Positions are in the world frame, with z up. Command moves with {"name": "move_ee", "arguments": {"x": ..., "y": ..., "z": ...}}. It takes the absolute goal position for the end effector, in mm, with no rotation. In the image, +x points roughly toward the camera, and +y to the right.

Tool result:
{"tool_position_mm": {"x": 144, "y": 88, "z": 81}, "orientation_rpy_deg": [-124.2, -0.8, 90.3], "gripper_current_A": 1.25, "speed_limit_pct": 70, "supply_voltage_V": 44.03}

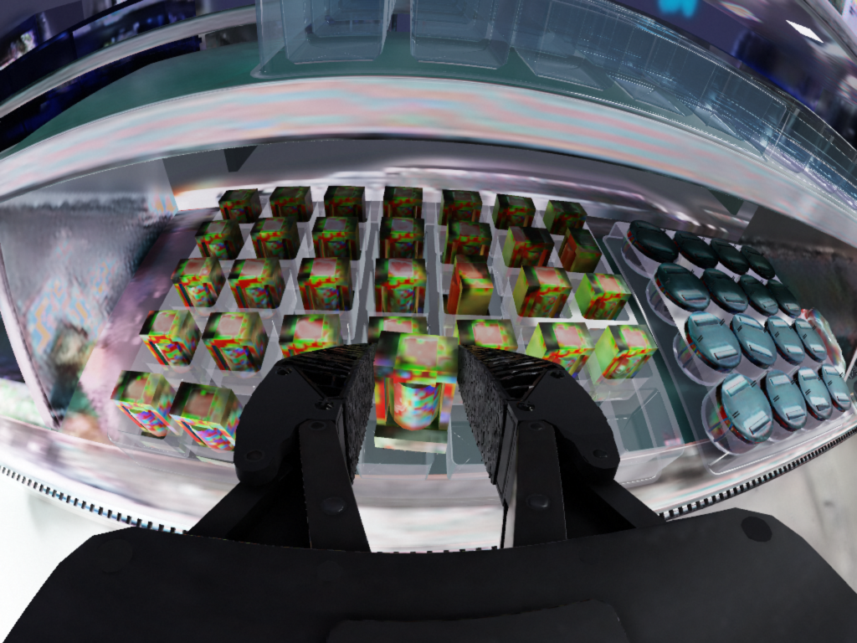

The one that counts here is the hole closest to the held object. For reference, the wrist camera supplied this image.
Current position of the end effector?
{"x": 144, "y": 88, "z": 81}
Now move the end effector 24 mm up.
{"name": "move_ee", "arguments": {"x": 144, "y": 88, "z": 105}}
